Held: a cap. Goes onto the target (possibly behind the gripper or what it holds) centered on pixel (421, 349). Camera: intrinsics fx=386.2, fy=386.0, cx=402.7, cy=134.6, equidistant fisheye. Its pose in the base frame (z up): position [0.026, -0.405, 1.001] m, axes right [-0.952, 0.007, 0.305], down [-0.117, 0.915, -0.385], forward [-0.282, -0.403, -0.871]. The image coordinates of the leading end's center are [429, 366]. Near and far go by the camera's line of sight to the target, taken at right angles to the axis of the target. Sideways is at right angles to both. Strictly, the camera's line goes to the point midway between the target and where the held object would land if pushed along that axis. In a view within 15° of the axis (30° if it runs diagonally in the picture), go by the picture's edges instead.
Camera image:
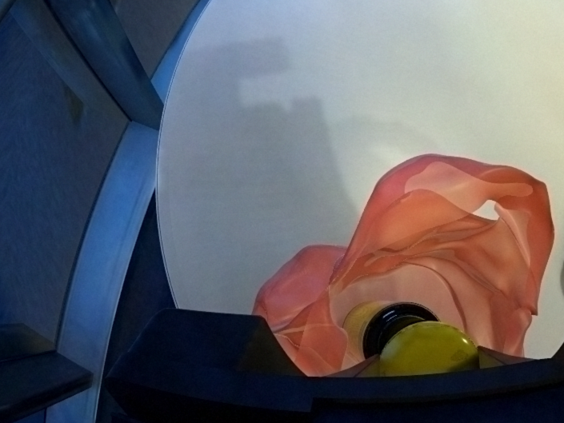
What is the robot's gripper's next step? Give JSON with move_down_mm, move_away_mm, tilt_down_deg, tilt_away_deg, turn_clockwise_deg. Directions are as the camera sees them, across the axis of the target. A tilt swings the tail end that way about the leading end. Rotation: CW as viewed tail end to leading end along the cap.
{"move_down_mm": -6.3, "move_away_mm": 8.7, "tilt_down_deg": -10, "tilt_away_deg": 18, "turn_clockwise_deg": 0}
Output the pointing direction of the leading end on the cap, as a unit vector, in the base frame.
[-0.35, -0.03, -0.94]
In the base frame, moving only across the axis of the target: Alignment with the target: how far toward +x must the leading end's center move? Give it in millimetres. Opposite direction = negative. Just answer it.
-10.6
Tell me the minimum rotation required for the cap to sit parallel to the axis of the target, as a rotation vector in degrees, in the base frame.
[2, -21, 0]
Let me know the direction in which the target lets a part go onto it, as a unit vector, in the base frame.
[0.00, 0.00, -1.00]
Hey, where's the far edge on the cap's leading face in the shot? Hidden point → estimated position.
[473, 384]
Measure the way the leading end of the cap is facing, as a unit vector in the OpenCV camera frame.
[0.05, 0.37, 0.93]
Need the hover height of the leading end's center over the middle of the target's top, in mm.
37.7 mm
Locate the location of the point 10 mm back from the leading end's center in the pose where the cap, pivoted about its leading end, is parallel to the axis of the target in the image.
[439, 370]
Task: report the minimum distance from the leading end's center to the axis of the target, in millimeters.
10.8 mm
